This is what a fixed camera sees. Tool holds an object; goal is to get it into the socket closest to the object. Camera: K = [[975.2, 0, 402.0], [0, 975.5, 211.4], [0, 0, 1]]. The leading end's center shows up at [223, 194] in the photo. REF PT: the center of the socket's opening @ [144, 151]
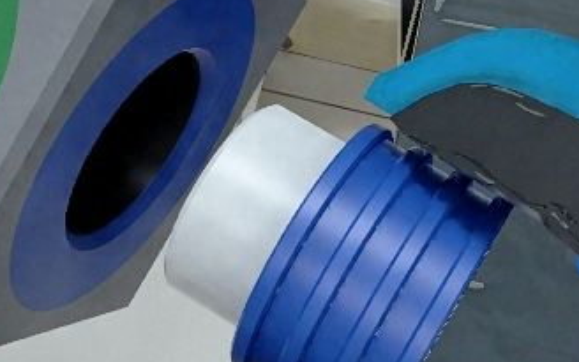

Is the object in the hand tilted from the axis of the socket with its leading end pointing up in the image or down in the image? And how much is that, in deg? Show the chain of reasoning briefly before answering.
Leading end at [223, 194]
30 mm back along its center line: [392, 294]
If it were straight, that would be at [389, 300]
The difference has a component of 6.8 px up in the image
At about 6.74 px/mm, that's 6.8 / 6.74 = 1.0 mm
Its back end leans asin(1.0 / 30) = 2° that way, so its leading end points down in the image
Answer: Down, 2°
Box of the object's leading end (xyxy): [160, 102, 280, 285]
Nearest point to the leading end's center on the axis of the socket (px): [219, 198]
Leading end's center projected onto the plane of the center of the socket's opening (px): [148, 146]
